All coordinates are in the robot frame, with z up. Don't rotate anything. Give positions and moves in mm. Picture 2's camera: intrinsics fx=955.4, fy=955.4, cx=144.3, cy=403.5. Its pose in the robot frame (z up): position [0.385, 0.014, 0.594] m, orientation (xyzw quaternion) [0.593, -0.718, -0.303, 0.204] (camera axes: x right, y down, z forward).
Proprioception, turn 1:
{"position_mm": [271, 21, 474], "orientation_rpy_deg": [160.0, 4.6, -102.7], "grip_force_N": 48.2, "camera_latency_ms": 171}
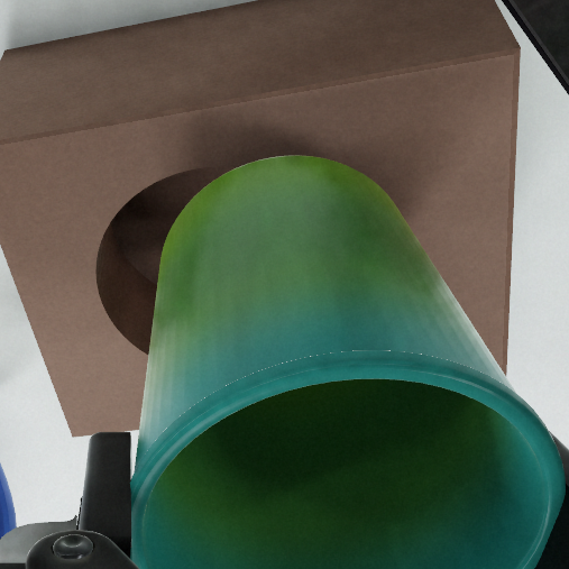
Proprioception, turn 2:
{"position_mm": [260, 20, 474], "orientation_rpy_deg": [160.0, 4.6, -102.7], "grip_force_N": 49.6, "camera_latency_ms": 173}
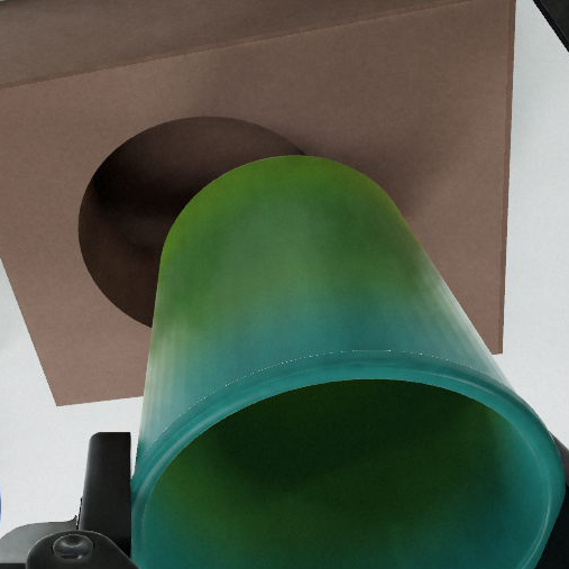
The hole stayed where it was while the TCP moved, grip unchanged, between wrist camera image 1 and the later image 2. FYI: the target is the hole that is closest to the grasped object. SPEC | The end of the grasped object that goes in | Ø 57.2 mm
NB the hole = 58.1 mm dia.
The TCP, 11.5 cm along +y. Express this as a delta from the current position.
[0, 115, 0]
